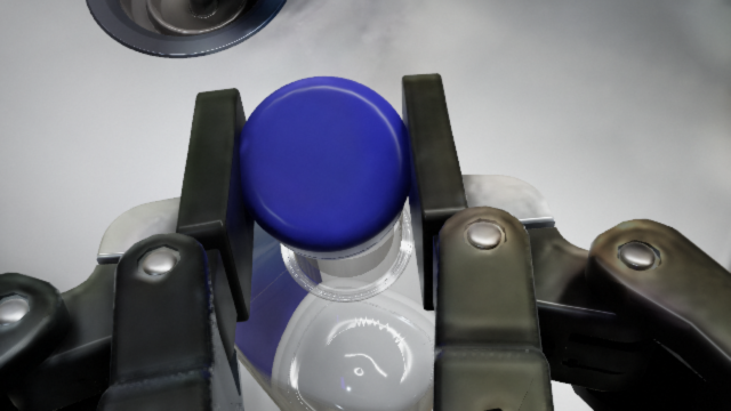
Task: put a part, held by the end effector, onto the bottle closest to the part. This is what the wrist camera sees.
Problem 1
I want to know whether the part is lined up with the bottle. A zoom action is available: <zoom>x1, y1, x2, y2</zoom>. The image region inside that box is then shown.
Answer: <zoom>200, 70, 490, 360</zoom>
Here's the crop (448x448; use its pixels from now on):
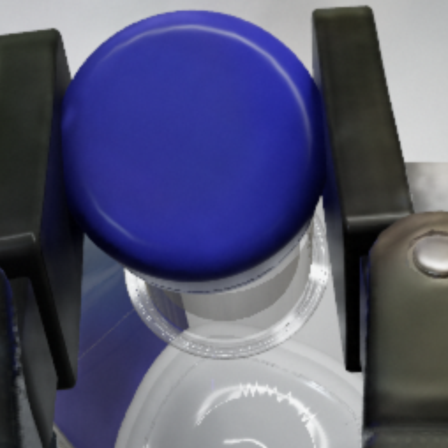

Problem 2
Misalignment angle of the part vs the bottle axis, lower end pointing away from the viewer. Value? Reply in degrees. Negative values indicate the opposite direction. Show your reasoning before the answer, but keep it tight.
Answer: Lower end at (200, 175)
20 mm back along its center line: (191, 141)
If it were straight, that would be at (186, 98)
The difference has a component of 40.8 px toward the viewer
At about 8.17 px/mm, that's 40.8 / 8.17 = 5.0 mm
Its tail end leans asin(5.0 / 20) = 14° that way, so its lower end points away from the viewer
=> +14

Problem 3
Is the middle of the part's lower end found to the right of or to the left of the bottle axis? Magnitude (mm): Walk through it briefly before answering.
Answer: Lower end at (200, 175), bottle at (219, 203)
Gap along the axis ≈ 8.9 mm
Pushed straight on, it lands at (205, 203)
Its miss has a component of 13.3 px to the left
Scale that way ≈ 7.59 px/mm
Offset = 13.3 / 7.59 = 1.8 mm
=> 1.8 mm left

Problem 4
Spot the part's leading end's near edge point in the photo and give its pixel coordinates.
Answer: (220, 293)

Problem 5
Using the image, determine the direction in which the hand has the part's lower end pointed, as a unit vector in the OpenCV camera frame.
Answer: [0.00, 0.15, 0.99]
